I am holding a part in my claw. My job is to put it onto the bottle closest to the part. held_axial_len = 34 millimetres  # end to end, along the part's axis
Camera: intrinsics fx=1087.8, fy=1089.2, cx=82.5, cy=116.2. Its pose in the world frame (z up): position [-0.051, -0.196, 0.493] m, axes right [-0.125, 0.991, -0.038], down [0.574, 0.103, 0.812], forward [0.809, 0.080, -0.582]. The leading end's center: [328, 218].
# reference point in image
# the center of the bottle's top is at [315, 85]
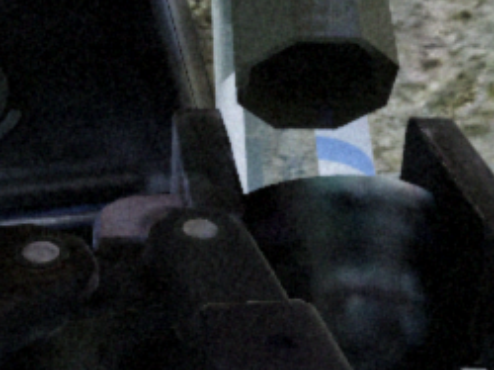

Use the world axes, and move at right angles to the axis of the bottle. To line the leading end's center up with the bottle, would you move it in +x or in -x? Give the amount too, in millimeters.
0 mm
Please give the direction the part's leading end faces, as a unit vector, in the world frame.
[-0.14, -0.03, -0.99]
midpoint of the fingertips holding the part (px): [308, 167]
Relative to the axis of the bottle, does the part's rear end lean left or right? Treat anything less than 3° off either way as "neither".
neither
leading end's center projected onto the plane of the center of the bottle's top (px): [314, 85]
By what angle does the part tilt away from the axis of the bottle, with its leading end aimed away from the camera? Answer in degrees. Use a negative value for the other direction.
-8
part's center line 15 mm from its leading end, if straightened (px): [339, 314]
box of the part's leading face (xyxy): [220, 173, 441, 256]
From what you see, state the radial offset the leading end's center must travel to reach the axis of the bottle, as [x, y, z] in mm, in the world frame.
[-0.1, 0.1, 0.0]
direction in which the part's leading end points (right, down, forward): [0.02, -0.89, 0.46]
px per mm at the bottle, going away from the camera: 3.8
